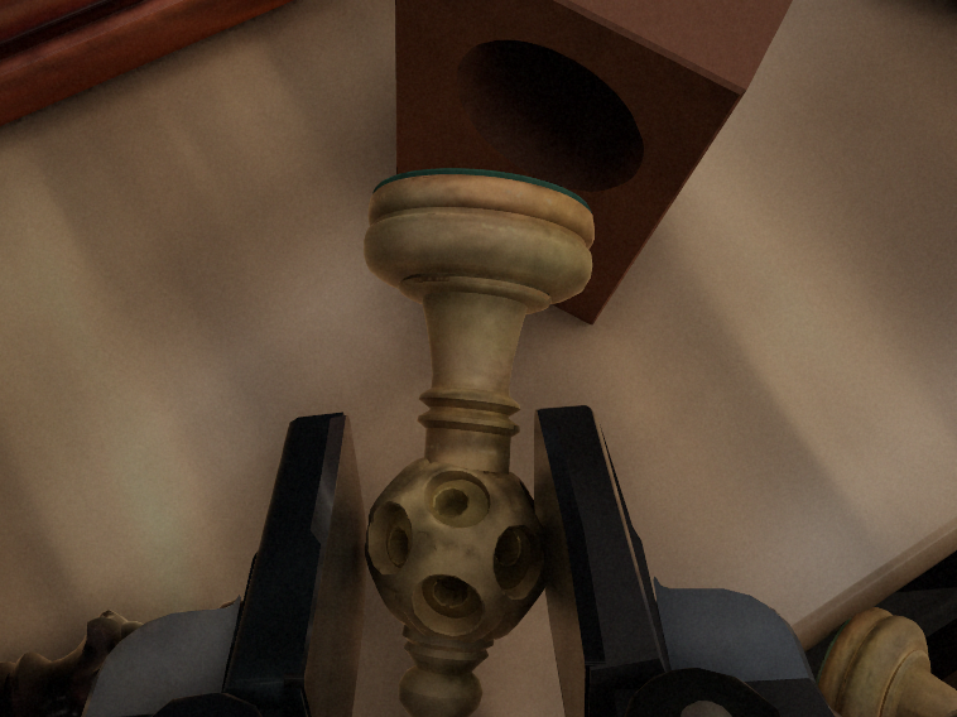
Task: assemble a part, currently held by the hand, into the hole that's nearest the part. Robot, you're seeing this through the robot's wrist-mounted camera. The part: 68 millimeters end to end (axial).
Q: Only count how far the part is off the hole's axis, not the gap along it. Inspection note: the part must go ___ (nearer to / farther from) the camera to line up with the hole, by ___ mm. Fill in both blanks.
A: Farther from, 8.0 mm

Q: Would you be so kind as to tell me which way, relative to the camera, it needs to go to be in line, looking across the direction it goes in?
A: Away from the camera

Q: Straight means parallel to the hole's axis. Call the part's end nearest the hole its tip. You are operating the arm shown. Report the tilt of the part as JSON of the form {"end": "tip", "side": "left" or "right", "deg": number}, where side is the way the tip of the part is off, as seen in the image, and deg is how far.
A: {"end": "tip", "side": "left", "deg": 25}

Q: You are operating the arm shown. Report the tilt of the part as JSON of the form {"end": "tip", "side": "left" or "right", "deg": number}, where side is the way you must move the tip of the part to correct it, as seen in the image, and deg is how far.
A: {"end": "tip", "side": "right", "deg": 25}

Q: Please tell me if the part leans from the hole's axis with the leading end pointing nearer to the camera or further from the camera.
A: nearer
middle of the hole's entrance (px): (545, 121)
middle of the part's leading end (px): (482, 205)
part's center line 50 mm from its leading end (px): (447, 620)
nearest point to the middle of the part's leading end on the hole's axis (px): (479, 234)
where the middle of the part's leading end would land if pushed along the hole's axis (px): (553, 86)
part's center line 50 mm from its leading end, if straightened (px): (264, 571)
